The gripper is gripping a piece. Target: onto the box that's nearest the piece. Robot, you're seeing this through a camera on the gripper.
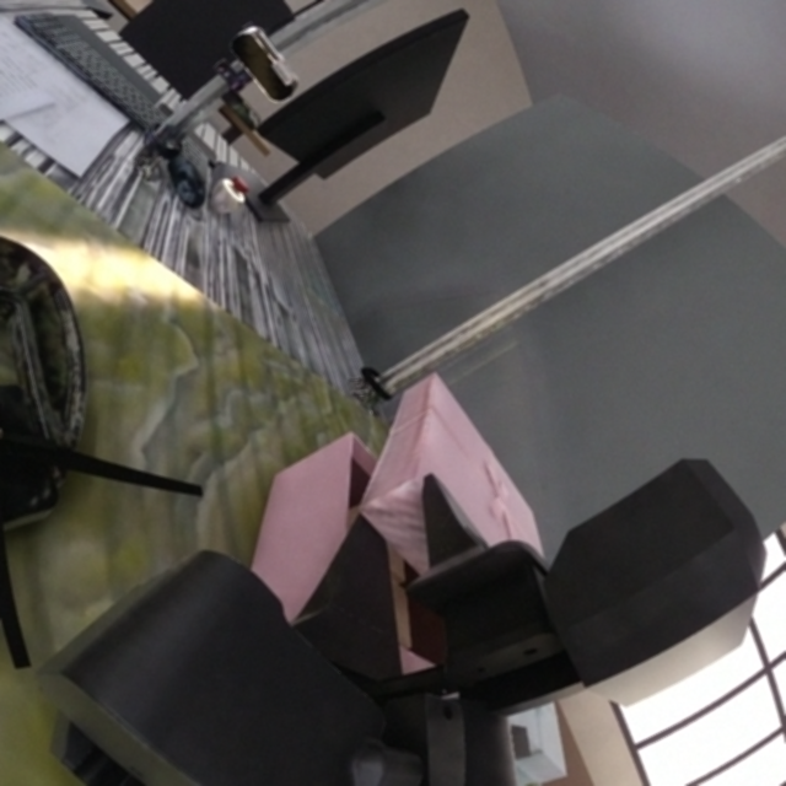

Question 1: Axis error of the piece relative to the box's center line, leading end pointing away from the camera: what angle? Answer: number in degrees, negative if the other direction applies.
+5
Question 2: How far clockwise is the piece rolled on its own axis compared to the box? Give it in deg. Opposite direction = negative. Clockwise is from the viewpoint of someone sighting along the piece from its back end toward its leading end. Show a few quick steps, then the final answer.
Across its leading end, its midline runs from [387, 432] to [513, 589]
Matched to the box, that would run from [384, 449] to [510, 571]
So it's rolled about 14° clockwise
Final answer: +14
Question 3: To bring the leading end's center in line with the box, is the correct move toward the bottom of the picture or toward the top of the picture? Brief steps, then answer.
Leading end at [459, 523], box at [415, 563]
Gap along the axis ≈ 39.4 mm
Pushed straight on, it lands at [407, 548]
Its miss has a component of 17.3 px toward the top of the picture
Scale that way ≈ 1.47 px/mm
Offset = 17.3 / 1.47 = 11.8 mm
Final answer: Down
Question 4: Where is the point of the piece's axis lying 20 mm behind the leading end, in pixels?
[486, 509]
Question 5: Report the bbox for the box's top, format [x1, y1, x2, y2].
[339, 429, 480, 689]
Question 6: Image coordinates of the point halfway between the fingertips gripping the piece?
[400, 501]
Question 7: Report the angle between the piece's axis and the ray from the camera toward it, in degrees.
71
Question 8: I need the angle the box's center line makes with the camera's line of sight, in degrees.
68
